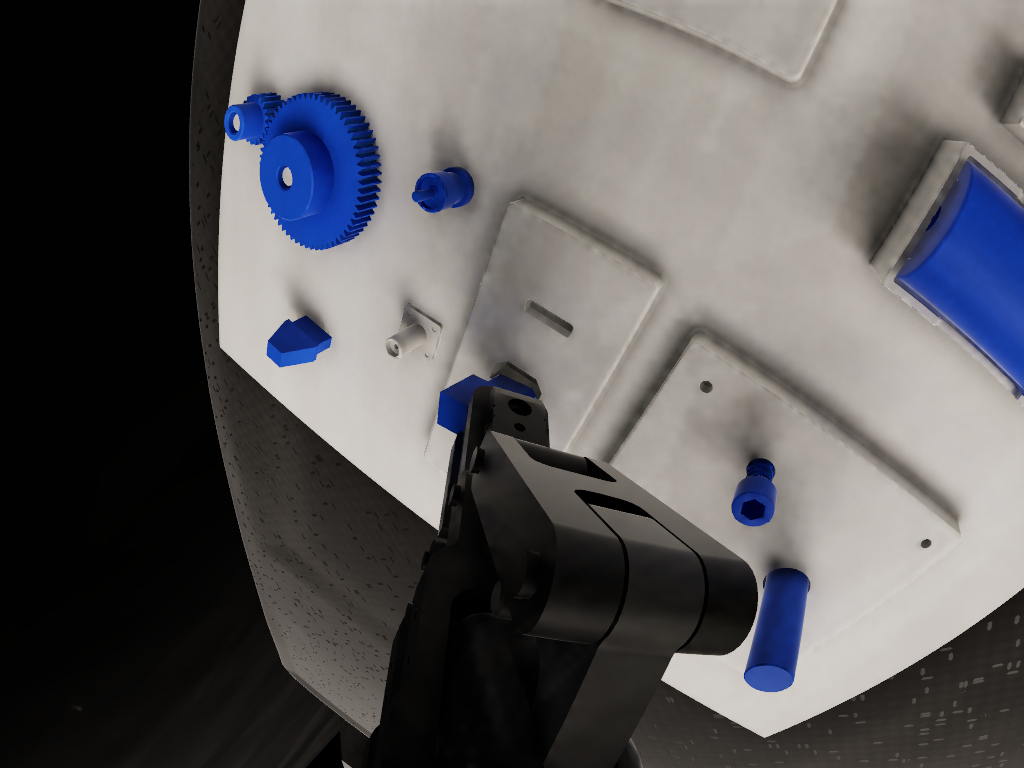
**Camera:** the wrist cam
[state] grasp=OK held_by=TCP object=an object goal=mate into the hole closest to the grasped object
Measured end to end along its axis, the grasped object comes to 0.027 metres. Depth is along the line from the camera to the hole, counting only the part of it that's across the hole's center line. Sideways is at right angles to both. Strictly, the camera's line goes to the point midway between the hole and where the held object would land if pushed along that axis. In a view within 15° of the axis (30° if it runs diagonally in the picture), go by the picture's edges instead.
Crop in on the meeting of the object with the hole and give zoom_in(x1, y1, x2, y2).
zoom_in(460, 310, 610, 460)
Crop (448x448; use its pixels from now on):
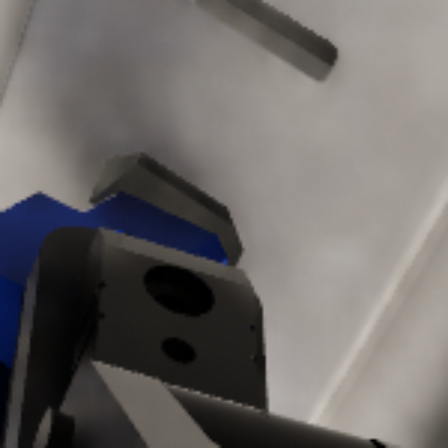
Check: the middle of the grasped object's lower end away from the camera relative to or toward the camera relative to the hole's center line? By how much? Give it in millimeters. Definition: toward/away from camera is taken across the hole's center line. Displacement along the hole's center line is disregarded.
away, 2 mm
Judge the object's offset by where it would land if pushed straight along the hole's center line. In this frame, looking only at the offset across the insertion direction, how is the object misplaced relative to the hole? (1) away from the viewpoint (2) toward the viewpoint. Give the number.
1
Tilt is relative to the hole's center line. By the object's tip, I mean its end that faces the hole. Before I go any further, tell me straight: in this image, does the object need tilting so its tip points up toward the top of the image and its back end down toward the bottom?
Yes
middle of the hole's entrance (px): (169, 214)
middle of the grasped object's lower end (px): (163, 242)
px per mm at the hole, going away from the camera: 6.9
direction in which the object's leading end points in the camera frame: [0.55, -0.34, 0.77]
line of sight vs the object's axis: 40 deg
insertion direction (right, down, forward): [0.49, -0.43, 0.76]
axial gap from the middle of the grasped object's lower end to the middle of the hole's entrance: 1 mm
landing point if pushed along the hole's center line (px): (169, 236)
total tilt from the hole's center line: 7 deg
